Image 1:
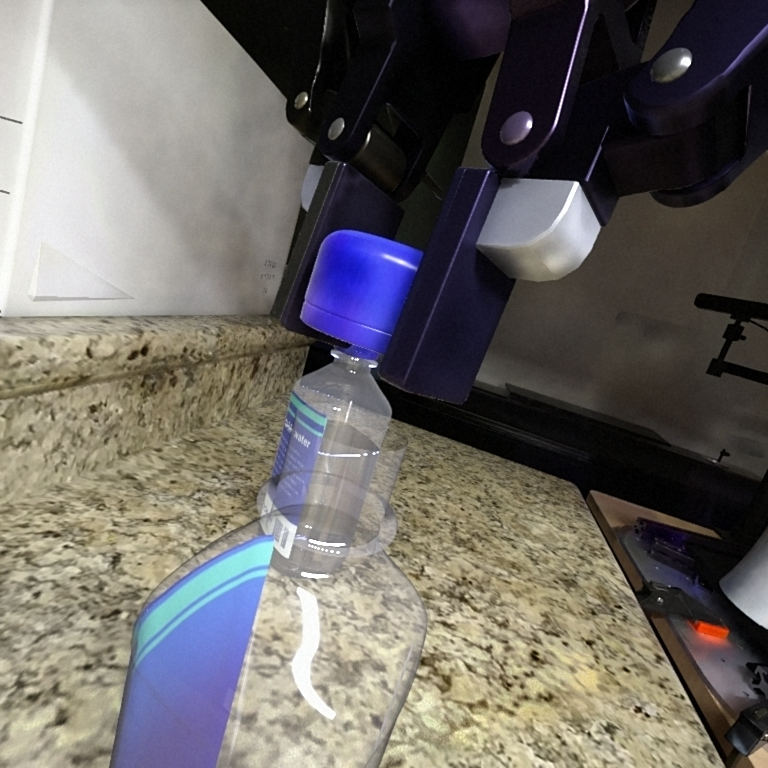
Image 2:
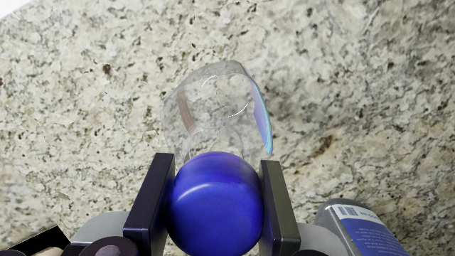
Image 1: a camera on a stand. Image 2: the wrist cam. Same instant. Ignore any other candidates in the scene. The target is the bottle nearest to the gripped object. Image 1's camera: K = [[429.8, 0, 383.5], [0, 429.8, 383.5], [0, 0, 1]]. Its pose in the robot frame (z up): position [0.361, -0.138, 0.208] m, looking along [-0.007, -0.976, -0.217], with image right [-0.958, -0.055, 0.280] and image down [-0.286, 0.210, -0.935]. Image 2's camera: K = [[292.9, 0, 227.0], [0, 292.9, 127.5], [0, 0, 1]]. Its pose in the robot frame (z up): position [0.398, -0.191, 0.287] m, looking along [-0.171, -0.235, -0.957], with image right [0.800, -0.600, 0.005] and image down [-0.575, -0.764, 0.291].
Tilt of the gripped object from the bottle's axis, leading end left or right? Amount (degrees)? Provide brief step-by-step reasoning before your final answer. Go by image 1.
Leading end at (370,340)
10 mm back along its center line: (384,295)
If it were straight, that would be at (383,294)
The difference has a component of 1.6 px right
At about 4.8 px/mm, that's 1.6 / 4.8 = 0.3 mm
Its back end leans asin(0.3 / 10) = 2° that way, so its leading end points left
Answer: 2° left
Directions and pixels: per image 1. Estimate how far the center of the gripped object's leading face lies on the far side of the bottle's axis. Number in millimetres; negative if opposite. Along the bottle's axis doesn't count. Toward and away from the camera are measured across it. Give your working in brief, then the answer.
Image 1: leading end at (370,340), bottle at (331,499)
Image 2: leading end at (217,191), bottle at (215,151)
Let g be the gap along the axis, d the offset away from image 1's camera, and s the offset to the right in image 1
s ≈ -1.5 mm
In image 1 it looks 33.4 mm out along the axis: 0.88 g + 0.48 d = 33.4
In image 2 it looks 1.8 mm across the axis (right is positive): 0.71 d - 0.71 s = 1.8
Solving: g = 37.4 mm, d = 1.0 mm
Answer: 1.0
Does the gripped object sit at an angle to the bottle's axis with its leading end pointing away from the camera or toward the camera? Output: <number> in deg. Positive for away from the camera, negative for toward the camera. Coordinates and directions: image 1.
-1
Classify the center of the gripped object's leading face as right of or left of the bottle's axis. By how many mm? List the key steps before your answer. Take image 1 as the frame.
Leading end at (370,340), bottle at (331,499)
Gap along the axis ≈ 37.5 mm
Pushed straight on, it lands at (325,495)
Its miss has a component of 6.6 px left
Scale that way ≈ 4.33 px/mm
Offset = 6.6 / 4.33 = 1.5 mm
Answer: 1.5 mm left
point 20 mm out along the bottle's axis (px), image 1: (354,419)
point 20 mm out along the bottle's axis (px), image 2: (214,170)
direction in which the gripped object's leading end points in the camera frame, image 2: [0.01, -0.33, 0.95]
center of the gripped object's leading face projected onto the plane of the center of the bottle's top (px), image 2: (219,151)
